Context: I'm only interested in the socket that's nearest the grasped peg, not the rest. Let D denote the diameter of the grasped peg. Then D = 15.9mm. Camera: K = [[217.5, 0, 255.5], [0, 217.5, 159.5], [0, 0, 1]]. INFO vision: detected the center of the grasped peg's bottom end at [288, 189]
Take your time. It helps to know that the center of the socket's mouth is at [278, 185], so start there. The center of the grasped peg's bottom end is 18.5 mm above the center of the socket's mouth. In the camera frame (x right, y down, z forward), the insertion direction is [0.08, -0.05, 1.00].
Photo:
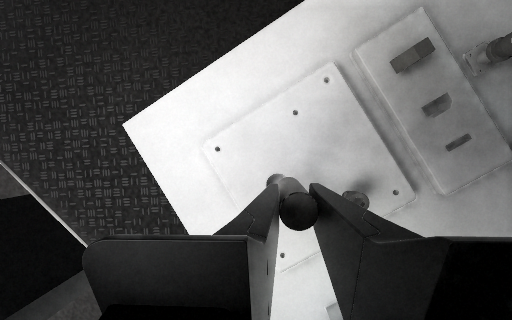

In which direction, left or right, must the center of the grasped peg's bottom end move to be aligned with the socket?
Left
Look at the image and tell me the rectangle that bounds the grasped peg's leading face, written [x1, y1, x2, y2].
[276, 176, 301, 202]
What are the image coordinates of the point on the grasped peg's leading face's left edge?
[275, 189]
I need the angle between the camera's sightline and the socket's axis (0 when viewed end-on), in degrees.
9
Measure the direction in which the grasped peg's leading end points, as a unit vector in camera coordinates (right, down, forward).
[0.07, -0.05, 1.00]
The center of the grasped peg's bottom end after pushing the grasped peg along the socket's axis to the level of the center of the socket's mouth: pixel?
[287, 184]
